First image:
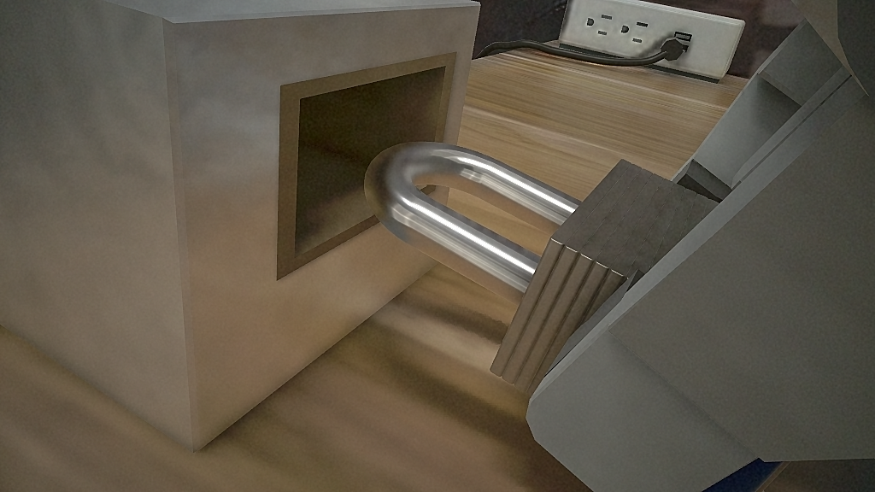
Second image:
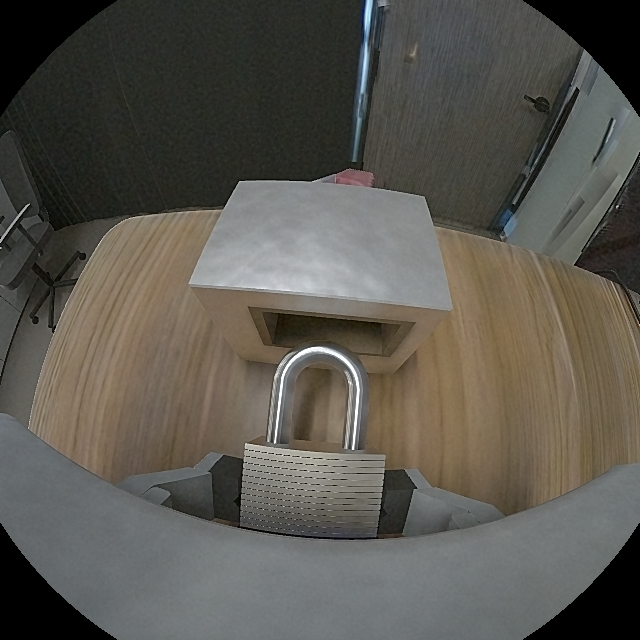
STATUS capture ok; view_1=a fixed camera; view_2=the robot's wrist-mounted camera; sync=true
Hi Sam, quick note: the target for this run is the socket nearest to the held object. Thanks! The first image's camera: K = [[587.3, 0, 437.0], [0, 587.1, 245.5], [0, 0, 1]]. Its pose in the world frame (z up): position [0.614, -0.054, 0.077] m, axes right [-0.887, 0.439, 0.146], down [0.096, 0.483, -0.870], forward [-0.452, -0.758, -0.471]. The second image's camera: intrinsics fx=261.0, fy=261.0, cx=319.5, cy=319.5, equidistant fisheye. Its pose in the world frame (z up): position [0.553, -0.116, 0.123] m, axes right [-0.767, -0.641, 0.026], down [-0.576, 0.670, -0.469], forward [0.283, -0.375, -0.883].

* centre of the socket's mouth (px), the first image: [378, 151]
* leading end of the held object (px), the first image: [381, 158]
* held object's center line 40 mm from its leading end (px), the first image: [582, 263]
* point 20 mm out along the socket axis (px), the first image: [475, 185]
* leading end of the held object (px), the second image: [324, 340]
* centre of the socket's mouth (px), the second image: [329, 335]
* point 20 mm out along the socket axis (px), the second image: [324, 391]
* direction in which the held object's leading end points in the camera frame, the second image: [0.08, -0.94, 0.33]
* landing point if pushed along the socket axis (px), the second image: [324, 335]
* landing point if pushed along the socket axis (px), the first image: [373, 155]
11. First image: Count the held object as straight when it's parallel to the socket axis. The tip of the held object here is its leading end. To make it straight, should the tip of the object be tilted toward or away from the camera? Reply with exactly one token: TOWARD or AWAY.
AWAY
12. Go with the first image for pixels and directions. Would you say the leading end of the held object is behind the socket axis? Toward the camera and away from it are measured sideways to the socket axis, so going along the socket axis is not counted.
no
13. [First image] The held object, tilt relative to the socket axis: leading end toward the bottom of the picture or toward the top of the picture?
up
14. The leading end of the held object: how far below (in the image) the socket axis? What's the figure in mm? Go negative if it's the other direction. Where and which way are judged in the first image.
+0.9
